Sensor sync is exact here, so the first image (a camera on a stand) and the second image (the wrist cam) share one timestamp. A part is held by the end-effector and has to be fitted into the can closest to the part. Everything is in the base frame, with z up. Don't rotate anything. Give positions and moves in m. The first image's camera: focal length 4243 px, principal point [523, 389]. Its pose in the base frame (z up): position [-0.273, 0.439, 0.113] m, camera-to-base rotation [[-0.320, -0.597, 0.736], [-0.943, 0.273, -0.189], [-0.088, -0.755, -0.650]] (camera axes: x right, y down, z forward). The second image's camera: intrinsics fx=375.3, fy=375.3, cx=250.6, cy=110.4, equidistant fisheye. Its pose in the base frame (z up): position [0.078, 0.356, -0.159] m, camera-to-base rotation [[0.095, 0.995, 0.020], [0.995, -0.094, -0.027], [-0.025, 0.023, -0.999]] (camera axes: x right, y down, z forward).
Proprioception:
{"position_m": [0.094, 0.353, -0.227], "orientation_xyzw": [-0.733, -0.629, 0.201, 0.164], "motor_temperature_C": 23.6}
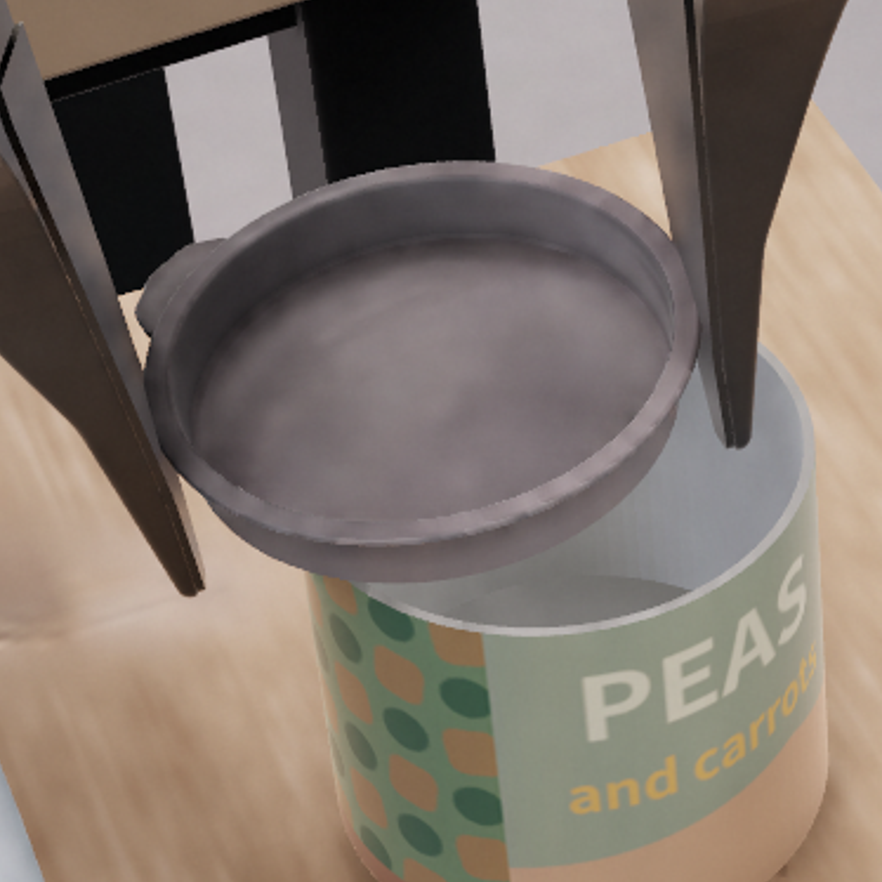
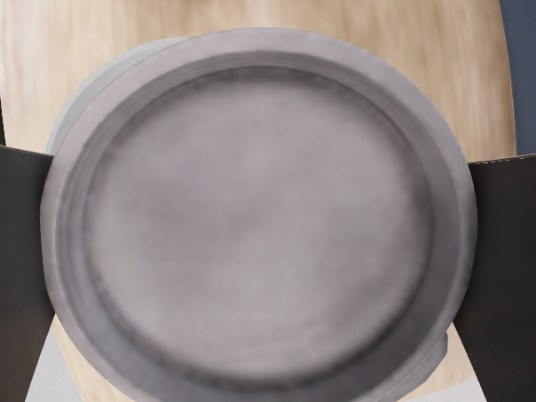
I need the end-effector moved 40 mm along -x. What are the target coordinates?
[0.054, 0.353, -0.227]
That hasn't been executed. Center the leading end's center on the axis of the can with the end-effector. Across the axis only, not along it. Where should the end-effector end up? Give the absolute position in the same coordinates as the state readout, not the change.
[0.089, 0.341, -0.227]
